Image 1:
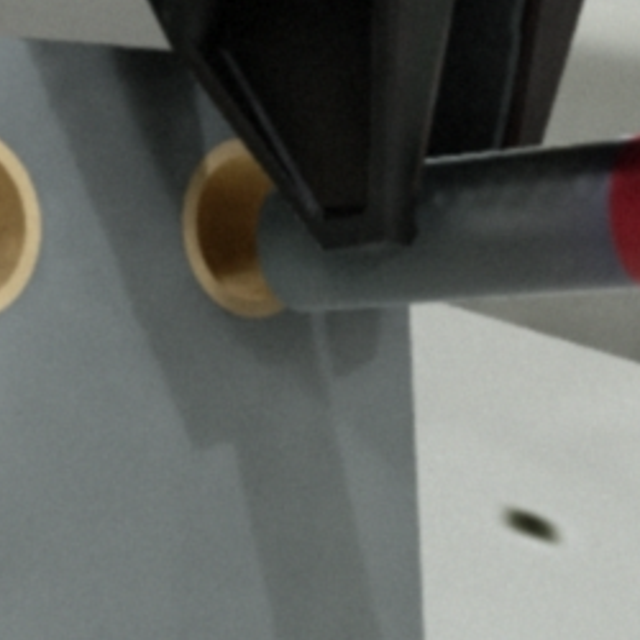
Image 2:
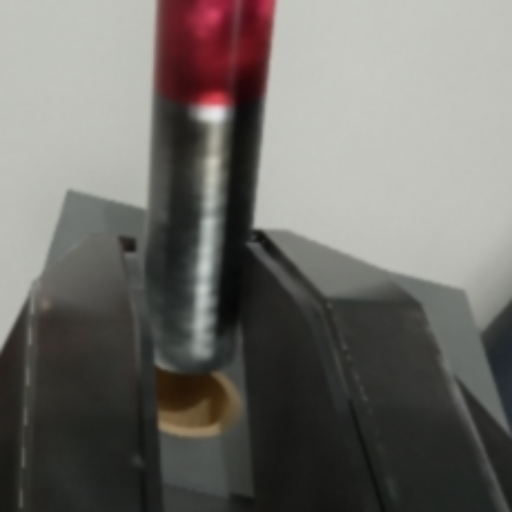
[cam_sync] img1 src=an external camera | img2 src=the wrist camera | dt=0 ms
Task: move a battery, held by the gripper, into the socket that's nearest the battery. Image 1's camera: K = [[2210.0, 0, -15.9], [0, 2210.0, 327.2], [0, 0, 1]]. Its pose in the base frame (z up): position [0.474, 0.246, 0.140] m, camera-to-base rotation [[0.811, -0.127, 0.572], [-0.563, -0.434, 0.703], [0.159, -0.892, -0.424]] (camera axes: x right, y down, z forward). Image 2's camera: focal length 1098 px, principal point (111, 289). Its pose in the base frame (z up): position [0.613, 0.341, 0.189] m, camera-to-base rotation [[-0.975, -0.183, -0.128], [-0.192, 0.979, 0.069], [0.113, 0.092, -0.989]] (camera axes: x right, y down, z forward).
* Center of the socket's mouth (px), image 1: (252, 227)
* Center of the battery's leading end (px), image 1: (289, 244)
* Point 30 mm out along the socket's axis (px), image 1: (555, 189)
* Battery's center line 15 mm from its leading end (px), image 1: (463, 228)
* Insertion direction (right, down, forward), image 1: [-0.57, 0.05, 0.82]
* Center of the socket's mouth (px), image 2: (177, 391)
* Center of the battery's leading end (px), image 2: (190, 350)
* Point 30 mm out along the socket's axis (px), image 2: (263, 134)
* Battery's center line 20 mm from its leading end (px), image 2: (202, 175)
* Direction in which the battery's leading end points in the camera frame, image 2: [-0.02, 0.85, 0.53]
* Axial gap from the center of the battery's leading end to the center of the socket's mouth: 4.3 mm
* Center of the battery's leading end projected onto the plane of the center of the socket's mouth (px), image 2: (179, 382)
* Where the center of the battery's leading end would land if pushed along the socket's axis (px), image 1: (251, 248)
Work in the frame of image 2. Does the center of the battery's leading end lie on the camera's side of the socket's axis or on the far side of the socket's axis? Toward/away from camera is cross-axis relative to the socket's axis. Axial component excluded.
Far side
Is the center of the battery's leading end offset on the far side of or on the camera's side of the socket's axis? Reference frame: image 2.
Far side
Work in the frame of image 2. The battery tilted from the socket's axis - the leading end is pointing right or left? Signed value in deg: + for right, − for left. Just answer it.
12
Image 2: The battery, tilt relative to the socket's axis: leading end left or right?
Right
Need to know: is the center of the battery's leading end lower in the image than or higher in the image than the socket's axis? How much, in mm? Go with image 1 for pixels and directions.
1.6 mm lower
